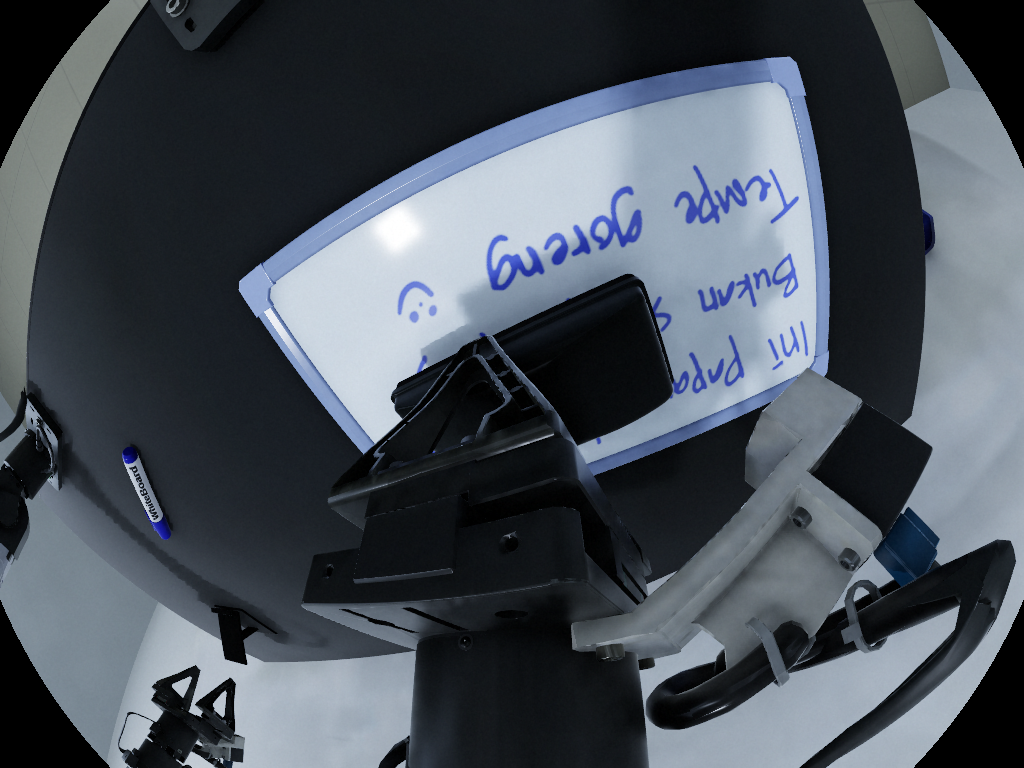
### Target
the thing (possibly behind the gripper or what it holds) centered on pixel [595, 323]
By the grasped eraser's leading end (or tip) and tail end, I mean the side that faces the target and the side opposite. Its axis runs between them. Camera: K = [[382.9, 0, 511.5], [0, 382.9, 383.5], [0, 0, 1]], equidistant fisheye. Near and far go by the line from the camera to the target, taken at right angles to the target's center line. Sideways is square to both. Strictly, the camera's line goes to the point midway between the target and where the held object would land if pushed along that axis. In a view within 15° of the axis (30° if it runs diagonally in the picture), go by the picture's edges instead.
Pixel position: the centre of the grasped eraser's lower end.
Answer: (533, 378)
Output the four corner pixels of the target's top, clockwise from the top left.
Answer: (261, 288), (786, 79), (816, 369), (434, 514)
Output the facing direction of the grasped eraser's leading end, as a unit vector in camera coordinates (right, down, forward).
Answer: [-0.04, -0.62, 0.78]
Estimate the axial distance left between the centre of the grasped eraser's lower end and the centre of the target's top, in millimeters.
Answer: 26.0 mm
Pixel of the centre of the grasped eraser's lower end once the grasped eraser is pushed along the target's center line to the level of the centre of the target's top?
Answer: (528, 350)
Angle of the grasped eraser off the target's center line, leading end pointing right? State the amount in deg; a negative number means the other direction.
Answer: +2
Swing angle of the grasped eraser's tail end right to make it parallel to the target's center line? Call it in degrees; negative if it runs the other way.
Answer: +2
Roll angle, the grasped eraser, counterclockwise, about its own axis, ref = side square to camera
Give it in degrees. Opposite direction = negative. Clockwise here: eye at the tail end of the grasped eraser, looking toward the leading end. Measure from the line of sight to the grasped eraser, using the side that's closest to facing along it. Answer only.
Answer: +19
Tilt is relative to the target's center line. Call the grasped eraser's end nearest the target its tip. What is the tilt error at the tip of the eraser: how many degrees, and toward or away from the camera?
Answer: 6° toward the camera
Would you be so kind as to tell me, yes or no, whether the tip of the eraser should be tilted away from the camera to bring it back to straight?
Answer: Yes
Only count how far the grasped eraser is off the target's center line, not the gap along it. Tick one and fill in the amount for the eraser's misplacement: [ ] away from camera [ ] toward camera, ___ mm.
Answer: Away from camera, 1.1 mm
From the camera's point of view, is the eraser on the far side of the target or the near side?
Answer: The far side
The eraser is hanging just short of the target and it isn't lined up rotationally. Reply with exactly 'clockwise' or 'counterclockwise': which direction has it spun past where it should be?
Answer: counterclockwise
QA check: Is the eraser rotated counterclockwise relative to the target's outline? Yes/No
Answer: Yes
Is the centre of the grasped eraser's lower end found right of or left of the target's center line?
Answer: left
